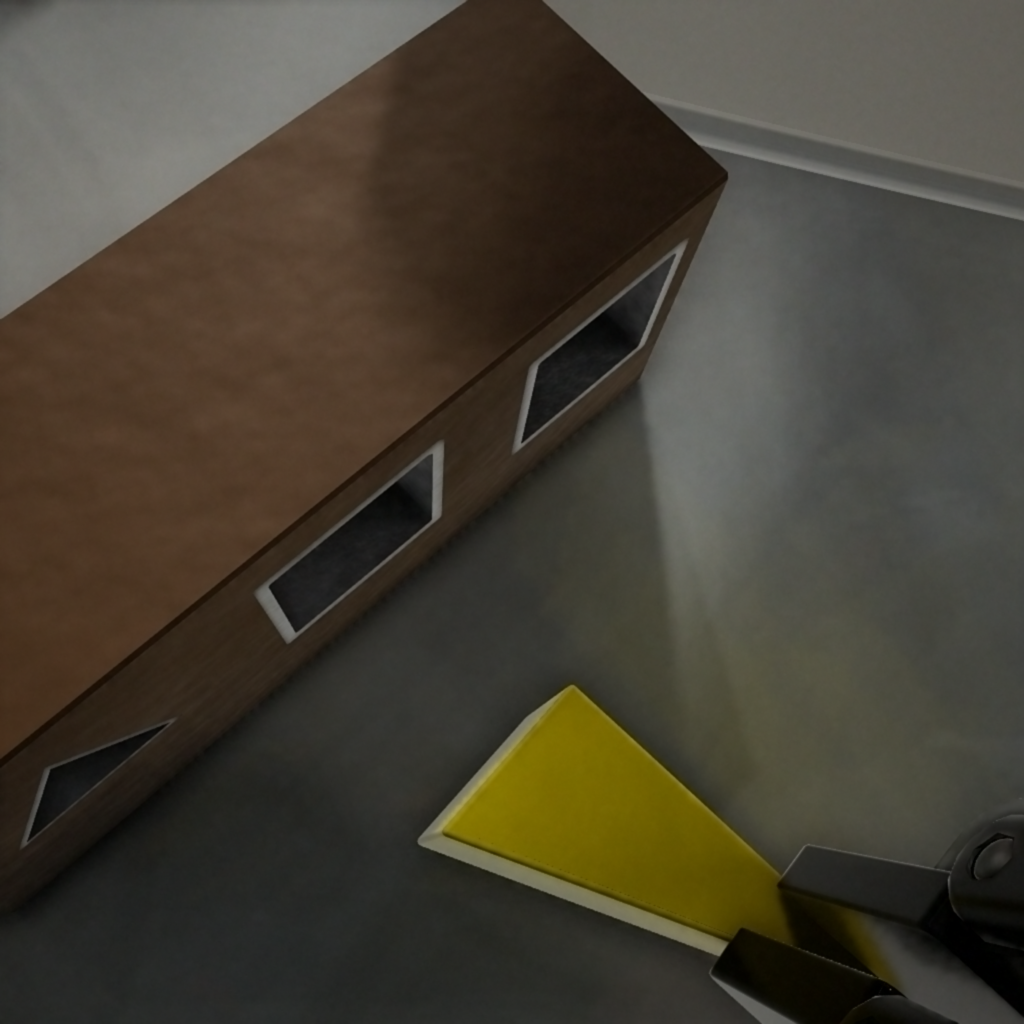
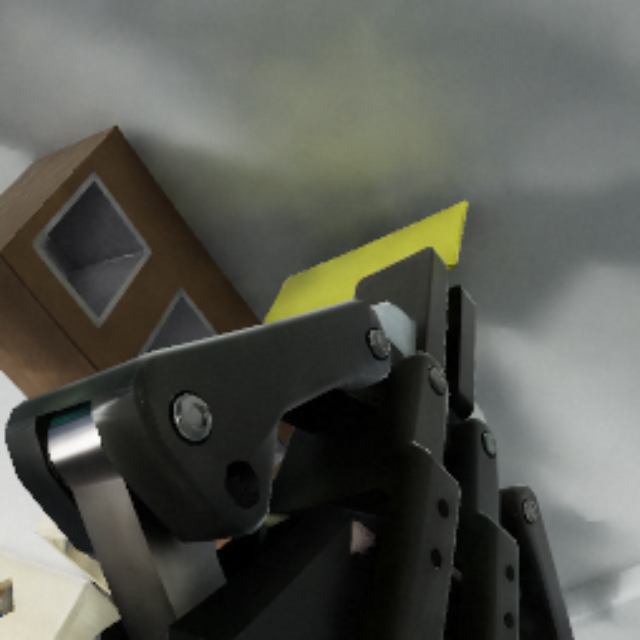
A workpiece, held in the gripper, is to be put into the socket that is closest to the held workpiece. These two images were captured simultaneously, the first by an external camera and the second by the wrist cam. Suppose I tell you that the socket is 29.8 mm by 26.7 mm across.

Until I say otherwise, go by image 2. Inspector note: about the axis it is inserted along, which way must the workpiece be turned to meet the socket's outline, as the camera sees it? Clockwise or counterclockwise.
counterclockwise
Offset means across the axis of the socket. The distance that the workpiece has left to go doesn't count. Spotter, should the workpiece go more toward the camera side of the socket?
Yes
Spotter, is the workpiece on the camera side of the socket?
No
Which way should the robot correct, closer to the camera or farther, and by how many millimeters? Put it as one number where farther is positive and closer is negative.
-10 mm
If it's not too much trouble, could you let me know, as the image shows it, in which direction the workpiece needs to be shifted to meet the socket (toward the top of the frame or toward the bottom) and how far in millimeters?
Toward the bottom of the frame, 1 mm
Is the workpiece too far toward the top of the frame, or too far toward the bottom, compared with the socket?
Too far toward the top
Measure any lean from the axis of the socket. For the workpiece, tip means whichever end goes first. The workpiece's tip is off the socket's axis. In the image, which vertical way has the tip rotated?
Down
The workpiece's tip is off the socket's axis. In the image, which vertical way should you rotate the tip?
Up
